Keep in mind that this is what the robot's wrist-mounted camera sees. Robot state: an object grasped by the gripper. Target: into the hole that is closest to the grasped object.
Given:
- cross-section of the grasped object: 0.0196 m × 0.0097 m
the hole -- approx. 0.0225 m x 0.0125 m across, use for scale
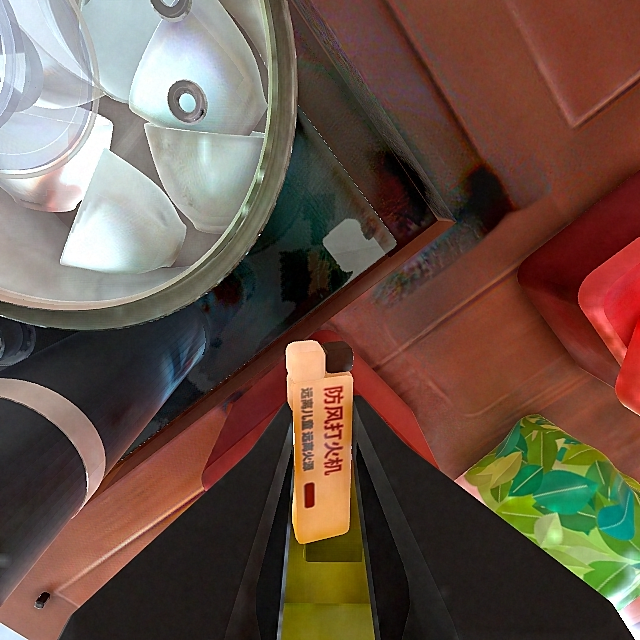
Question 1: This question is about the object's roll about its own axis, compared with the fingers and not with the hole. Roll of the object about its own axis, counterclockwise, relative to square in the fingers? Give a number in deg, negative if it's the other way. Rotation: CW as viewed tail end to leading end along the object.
14

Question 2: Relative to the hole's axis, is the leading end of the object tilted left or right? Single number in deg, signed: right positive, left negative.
1

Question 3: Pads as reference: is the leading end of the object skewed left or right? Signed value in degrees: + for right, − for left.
0

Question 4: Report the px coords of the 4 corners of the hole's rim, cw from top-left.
(304, 528), (365, 529), (370, 562), (302, 562)

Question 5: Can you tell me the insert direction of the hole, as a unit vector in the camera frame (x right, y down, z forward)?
[-0.01, 0.95, 0.30]

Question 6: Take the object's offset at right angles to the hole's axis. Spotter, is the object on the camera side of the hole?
No

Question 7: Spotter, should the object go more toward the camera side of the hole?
Yes

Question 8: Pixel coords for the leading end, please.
(320, 529)

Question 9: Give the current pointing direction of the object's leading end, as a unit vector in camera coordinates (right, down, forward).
[0.01, 0.95, 0.30]

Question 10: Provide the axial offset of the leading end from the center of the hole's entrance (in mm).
1.2

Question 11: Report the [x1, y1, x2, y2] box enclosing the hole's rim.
[302, 528, 370, 562]

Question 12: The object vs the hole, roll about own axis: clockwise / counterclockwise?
Counterclockwise

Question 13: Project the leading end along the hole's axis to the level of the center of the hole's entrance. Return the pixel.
(320, 531)

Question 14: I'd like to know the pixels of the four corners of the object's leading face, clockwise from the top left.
(293, 523), (341, 512), (349, 534), (298, 547)

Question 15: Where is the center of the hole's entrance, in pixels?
(335, 544)
